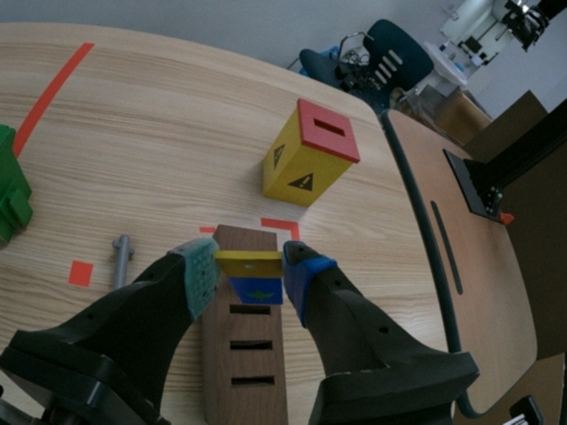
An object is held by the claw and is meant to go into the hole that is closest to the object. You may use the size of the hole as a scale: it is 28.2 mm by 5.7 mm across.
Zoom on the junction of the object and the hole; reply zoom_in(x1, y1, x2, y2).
zoom_in(170, 175, 420, 425)
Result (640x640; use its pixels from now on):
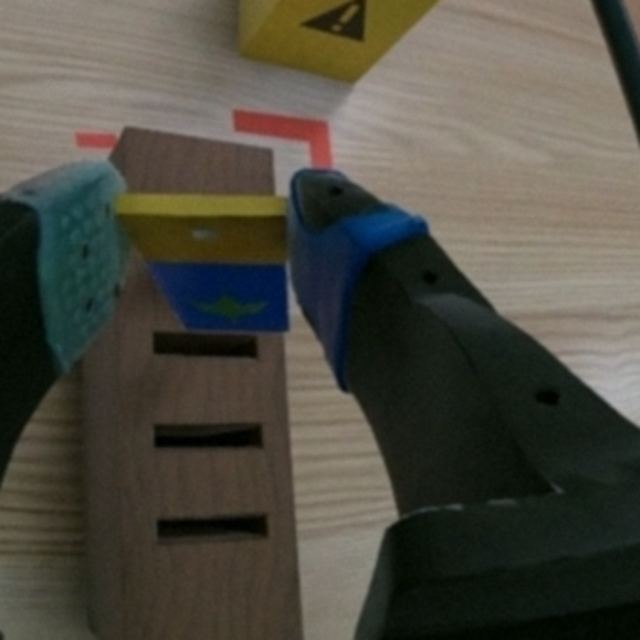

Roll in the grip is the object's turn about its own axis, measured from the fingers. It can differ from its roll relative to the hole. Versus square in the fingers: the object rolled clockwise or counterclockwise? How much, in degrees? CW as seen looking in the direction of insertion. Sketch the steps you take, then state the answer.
Across its leading end, its midline runs from (185, 323) to (290, 326)
Square in the fingers, that would run from (185, 325) to (290, 324)
So it's rolled about 1° clockwise
=> Clockwise, 1 deg

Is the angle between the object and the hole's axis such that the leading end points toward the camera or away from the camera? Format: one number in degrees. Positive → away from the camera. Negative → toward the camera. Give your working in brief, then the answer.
Leading end at (237, 325)
50 mm back along its center line: (216, 261)
If it were straight, that would be at (335, 271)
The difference has a component of 85.9 px toward the camera
At about 4.72 px/mm, that's 85.9 / 4.72 = 18.2 mm
Its tail end leans asin(18.2 / 50) = 21° that way, so its leading end points away from the camera
=> 21

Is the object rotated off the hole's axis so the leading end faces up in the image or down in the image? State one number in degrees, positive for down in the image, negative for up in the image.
14

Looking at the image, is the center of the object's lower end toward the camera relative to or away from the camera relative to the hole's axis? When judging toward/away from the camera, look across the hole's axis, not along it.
Away

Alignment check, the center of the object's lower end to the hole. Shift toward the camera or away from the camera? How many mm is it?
Toward, 5.1 mm
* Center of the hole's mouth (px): (205, 346)
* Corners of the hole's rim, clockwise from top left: (151, 330), (256, 336), (257, 359), (151, 355)
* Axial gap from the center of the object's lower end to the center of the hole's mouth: 12.9 mm
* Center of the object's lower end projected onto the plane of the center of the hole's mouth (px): (219, 334)
